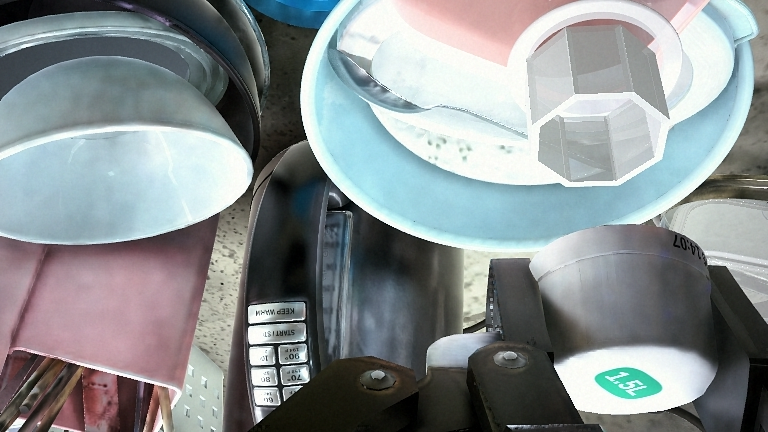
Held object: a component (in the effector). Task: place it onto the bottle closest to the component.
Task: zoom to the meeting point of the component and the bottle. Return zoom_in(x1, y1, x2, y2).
zoom_in(338, 0, 768, 430)
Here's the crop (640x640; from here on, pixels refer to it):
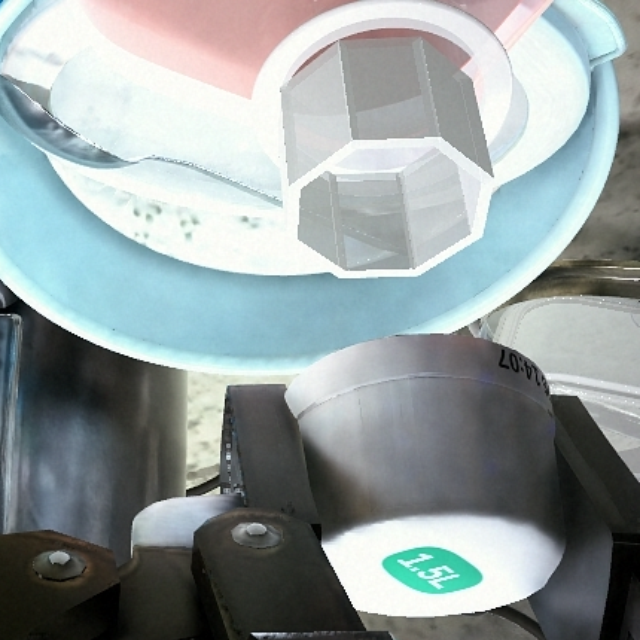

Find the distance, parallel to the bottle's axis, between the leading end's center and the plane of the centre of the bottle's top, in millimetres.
16.9 mm

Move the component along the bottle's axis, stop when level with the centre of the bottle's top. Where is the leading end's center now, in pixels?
(397, 296)

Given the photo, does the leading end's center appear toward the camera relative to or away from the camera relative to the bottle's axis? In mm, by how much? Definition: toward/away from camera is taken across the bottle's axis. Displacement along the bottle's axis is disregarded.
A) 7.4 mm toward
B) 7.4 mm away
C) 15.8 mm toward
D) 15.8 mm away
D

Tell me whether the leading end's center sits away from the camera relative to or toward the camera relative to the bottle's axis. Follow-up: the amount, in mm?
Away, 15.8 mm

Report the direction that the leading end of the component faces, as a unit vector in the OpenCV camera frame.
[0.05, -0.83, 0.55]

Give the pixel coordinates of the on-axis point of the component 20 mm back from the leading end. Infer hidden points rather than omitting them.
(430, 554)

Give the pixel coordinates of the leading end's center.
(412, 401)

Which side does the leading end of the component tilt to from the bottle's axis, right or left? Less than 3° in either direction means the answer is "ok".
ok

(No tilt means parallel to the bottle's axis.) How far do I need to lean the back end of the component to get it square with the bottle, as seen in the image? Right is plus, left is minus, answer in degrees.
1.7°

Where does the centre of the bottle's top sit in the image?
(386, 212)

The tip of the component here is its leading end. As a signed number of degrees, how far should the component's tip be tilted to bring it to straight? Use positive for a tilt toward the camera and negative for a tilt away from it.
-5.7°

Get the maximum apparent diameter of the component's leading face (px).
267 px

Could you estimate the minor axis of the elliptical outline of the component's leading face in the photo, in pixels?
129 px

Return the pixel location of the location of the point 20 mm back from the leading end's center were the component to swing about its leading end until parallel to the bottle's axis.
(434, 546)

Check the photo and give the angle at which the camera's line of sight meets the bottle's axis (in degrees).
46.5°

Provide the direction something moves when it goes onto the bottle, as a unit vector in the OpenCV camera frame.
[0.05, -0.77, 0.64]
